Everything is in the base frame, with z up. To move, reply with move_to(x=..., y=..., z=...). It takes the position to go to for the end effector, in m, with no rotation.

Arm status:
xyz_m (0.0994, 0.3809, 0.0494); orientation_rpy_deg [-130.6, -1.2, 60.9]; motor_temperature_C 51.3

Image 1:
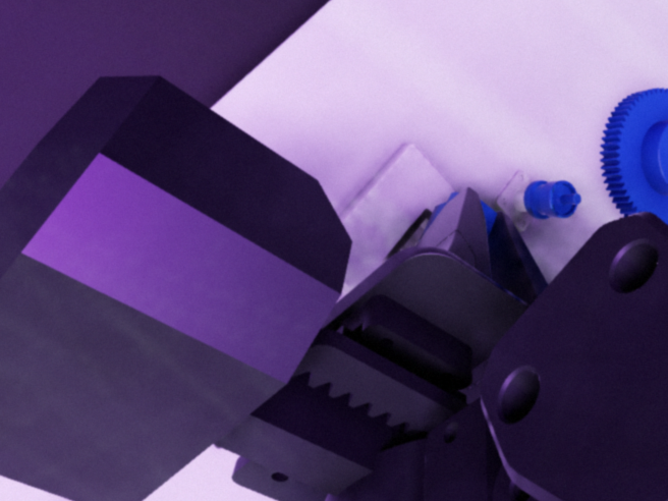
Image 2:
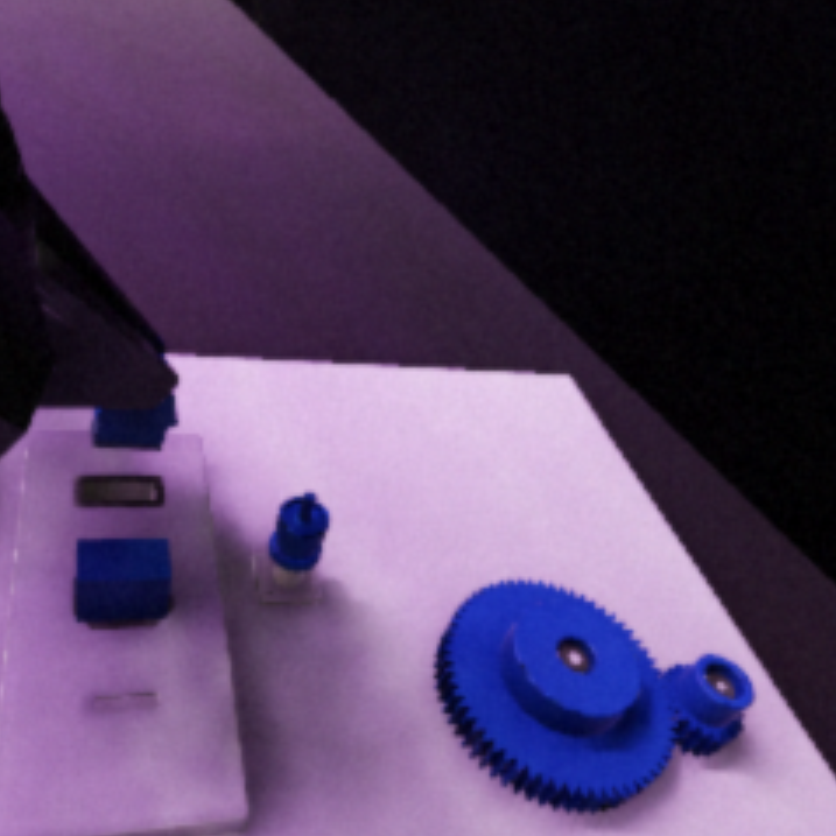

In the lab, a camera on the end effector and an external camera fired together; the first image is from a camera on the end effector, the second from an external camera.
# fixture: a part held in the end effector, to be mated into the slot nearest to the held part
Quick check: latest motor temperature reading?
51.3 C
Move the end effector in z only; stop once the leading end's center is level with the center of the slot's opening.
move_to(x=0.0994, y=0.3809, z=0.0346)
